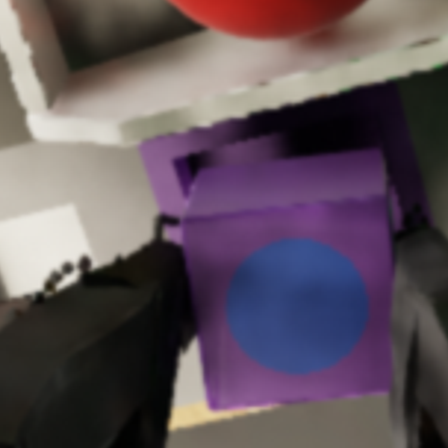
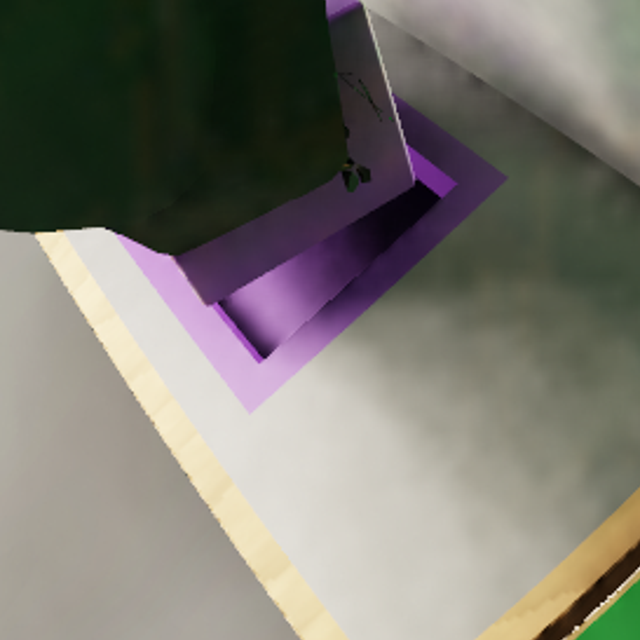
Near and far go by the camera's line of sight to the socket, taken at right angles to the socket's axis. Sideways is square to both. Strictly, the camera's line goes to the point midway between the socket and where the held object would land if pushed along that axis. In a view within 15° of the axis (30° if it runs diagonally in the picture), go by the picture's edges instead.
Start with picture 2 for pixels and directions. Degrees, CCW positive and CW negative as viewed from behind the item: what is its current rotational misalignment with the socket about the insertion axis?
-7°

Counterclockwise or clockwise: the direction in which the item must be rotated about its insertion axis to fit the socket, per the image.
counterclockwise

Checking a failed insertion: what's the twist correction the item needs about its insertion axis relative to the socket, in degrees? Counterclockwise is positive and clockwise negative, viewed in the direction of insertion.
7°

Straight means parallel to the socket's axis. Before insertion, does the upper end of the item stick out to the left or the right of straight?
right

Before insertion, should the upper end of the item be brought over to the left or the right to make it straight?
left
